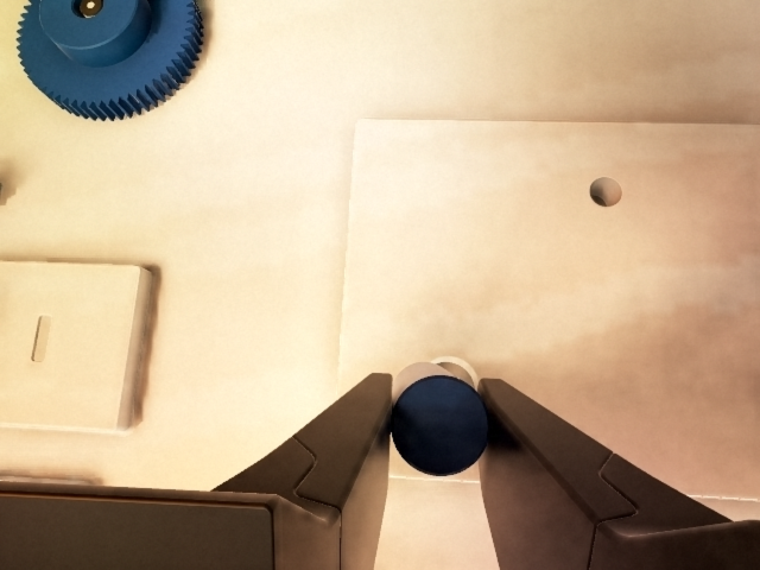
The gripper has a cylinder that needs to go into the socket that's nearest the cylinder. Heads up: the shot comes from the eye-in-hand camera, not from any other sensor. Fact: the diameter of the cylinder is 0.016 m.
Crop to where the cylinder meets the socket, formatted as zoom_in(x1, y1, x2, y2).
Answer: zoom_in(330, 300, 500, 470)
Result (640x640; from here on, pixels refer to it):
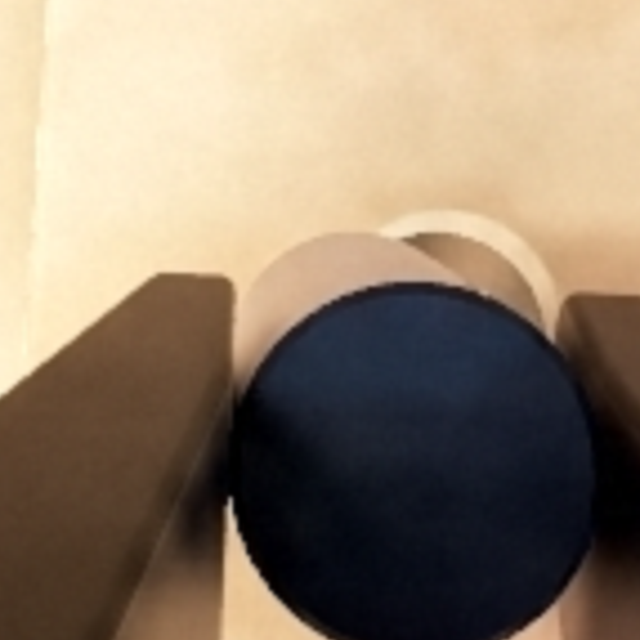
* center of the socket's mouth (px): (445, 328)
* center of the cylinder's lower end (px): (353, 356)
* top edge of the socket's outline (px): (442, 211)
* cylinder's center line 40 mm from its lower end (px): (400, 442)
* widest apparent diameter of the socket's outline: 237 px
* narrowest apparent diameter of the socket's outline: 228 px
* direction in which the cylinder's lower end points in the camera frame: [0.02, 0.09, 1.00]
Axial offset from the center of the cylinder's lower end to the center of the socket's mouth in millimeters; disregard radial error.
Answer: Hard to tell from nearly end-on: roughly 4 to 22 mm. A look from the side would help.
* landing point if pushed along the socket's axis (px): (353, 368)
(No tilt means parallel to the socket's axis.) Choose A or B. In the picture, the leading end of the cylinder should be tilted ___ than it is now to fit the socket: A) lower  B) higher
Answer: A
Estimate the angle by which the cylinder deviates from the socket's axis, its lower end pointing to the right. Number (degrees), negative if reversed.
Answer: -3
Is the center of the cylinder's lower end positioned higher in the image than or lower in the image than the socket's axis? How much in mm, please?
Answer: lower, 3 mm
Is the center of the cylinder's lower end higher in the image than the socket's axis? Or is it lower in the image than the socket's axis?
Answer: lower
